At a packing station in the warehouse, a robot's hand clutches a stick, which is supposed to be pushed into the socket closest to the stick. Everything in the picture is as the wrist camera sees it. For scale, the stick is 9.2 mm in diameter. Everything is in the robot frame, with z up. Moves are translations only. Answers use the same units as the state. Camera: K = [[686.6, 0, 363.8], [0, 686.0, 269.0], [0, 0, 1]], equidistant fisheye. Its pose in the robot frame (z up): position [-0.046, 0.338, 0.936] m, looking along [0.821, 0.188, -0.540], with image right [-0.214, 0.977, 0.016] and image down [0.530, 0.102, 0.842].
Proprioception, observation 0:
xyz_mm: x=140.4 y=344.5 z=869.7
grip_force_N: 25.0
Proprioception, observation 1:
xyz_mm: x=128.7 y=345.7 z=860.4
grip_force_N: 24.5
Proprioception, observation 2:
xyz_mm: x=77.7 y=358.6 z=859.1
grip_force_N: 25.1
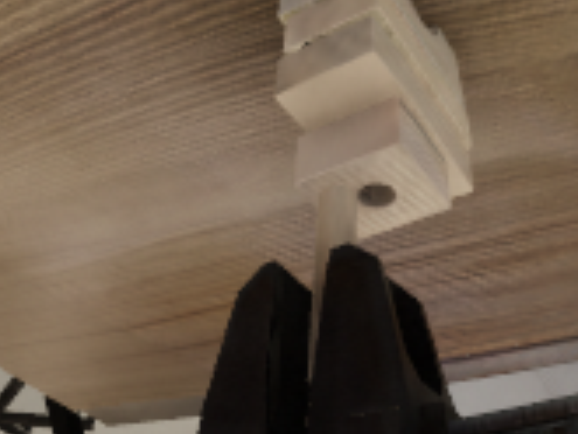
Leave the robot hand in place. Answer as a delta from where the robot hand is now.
x=0.0 y=0.0 z=0.0
